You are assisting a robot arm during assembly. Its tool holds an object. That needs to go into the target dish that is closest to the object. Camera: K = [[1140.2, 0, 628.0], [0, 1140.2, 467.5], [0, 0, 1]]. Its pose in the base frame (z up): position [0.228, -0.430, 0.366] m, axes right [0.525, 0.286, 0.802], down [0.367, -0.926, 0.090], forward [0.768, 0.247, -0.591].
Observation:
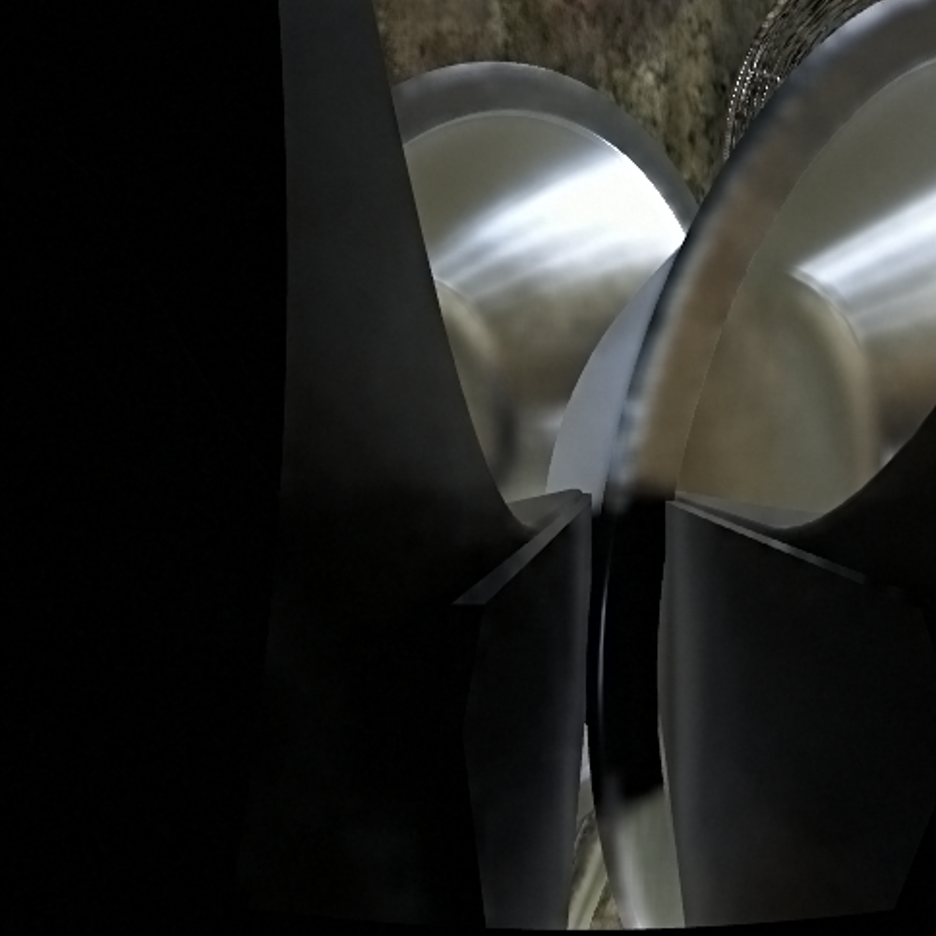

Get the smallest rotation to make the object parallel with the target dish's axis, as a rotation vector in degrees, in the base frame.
[-5, 7, 0]
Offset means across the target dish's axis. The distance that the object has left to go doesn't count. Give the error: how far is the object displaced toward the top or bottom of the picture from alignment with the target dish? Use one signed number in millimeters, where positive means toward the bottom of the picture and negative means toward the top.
+0.8 mm
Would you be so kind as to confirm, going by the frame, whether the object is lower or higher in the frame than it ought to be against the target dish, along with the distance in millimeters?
Lower, 0.8 mm
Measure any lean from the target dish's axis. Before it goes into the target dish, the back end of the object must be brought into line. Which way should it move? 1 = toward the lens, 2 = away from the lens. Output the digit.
2
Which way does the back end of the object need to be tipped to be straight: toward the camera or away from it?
The back end needs to be tipped away from the camera.
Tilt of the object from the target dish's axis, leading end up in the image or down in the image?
up
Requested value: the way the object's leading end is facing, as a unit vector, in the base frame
[0.13, 0.09, -0.99]
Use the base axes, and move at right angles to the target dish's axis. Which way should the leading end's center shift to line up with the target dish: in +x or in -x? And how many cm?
+x, 0.06 cm
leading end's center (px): (717, 500)
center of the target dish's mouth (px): (547, 474)
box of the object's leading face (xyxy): [540, 266, 852, 727]
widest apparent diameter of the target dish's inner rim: 720 px
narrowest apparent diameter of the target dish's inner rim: 479 px
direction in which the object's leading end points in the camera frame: [-0.70, -0.13, 0.70]
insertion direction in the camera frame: [-0.80, -0.09, 0.59]
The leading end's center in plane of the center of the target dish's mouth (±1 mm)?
no
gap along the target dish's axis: 3.68 cm
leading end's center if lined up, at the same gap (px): (721, 495)
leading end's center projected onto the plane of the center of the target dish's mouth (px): (544, 478)
